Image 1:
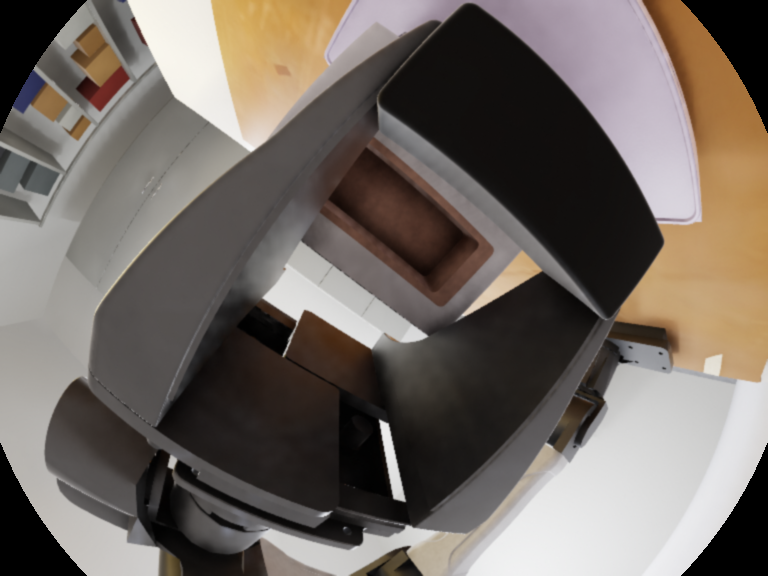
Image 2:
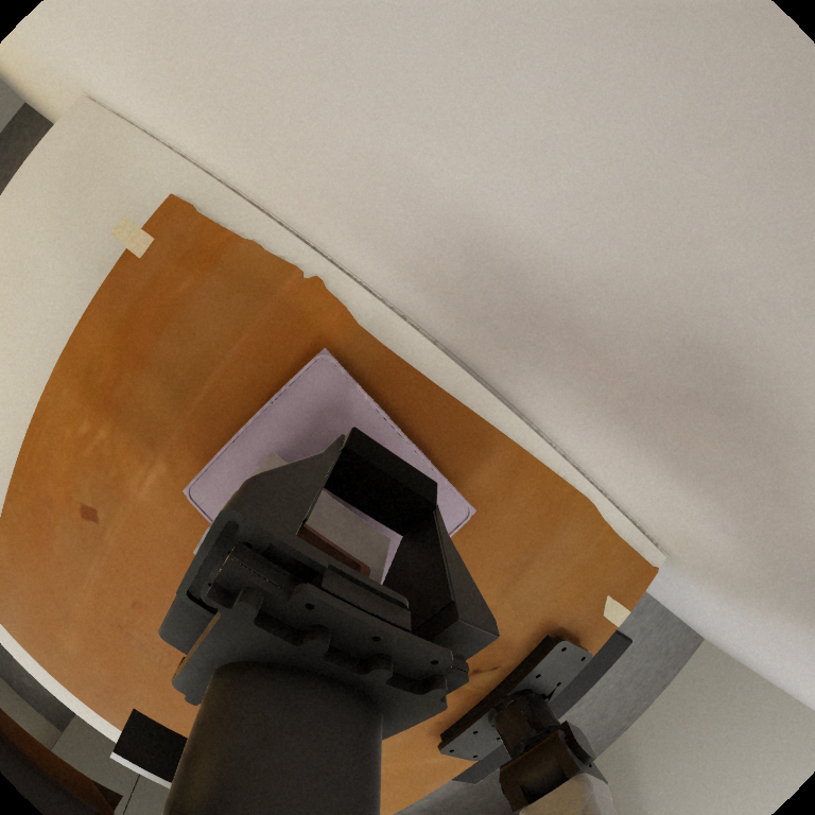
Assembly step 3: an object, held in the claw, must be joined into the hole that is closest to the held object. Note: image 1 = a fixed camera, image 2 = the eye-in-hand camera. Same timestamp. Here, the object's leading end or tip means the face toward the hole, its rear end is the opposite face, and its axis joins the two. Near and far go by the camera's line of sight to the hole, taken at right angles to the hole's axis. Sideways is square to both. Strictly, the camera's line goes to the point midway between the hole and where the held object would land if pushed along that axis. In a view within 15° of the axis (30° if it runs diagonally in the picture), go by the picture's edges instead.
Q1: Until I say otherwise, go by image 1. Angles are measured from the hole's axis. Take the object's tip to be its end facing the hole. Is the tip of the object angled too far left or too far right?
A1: Too far right

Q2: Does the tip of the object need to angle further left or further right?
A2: Further left

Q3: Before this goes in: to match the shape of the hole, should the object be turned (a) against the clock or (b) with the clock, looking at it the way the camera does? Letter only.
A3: b

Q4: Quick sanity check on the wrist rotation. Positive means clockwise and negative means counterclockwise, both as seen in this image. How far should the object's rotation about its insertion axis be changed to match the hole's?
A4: 4°

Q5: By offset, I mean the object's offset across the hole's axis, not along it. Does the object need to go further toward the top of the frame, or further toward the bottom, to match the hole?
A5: Further toward the bottom

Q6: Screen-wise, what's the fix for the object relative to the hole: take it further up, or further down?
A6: Take it further down on the screen.

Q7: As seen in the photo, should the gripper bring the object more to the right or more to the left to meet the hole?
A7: It should bring it more to the left.

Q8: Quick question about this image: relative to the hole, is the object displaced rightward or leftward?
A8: It's displaced rightward.
